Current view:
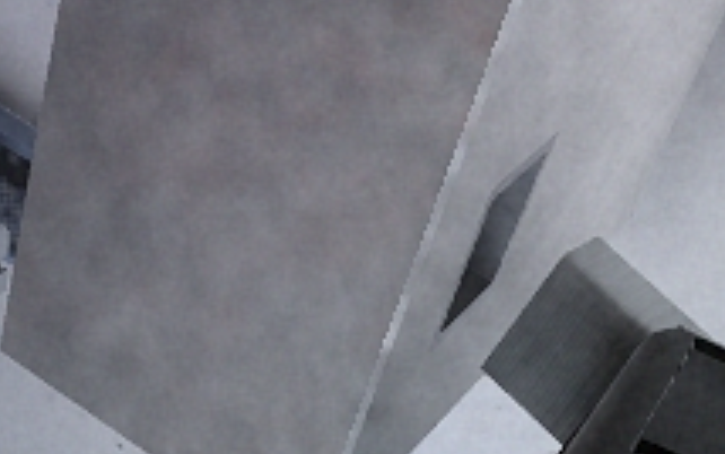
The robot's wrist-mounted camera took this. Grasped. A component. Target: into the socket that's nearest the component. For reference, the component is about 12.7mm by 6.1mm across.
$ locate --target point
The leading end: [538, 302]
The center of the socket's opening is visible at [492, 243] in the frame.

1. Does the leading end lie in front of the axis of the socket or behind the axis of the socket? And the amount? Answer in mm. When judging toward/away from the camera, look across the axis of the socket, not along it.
In front, 0.2 mm
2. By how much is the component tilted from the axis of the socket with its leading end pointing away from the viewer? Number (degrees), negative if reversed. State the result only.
+1
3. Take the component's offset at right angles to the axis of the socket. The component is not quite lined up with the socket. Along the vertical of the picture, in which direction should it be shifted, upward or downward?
Upward
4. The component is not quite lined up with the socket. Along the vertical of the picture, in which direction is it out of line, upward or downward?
Downward
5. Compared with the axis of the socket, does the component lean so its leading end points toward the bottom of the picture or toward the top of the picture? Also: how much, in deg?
Up, 10°
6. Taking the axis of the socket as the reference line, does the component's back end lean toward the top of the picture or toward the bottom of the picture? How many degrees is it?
Down, 10°
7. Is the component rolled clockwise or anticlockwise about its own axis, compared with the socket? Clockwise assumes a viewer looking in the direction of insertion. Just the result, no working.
Clockwise
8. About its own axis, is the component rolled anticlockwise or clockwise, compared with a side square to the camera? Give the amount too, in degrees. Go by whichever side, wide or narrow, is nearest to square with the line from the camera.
Anticlockwise, 30°
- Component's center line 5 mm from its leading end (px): [584, 345]
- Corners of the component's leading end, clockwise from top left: [563, 253], [598, 235], [514, 347], [477, 371]
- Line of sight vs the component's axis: 79°
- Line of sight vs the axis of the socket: 77°
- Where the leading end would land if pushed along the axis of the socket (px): [478, 264]
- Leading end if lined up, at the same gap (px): [552, 282]
